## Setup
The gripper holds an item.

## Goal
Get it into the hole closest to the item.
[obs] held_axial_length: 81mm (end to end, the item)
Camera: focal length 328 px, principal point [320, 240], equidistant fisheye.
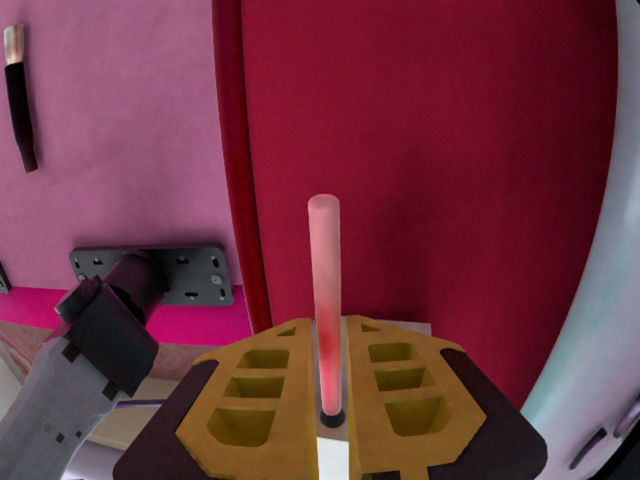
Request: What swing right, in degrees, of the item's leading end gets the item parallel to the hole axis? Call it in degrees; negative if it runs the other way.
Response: 0

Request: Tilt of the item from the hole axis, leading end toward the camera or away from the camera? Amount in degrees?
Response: Away, 1°

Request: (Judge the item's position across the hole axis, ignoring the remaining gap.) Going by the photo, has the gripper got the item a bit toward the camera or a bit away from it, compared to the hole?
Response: A bit away from the camera, 2.4 mm.

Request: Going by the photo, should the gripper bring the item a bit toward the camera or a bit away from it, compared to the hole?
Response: A bit toward the camera, 2.4 mm.
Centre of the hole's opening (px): [332, 416]
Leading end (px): [331, 408]
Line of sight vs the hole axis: 32°
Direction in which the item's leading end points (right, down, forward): [0.05, 0.88, 0.47]
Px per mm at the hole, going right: 2.7
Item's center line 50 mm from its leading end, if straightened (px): [328, 305]
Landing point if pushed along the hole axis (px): [331, 411]
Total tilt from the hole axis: 1°
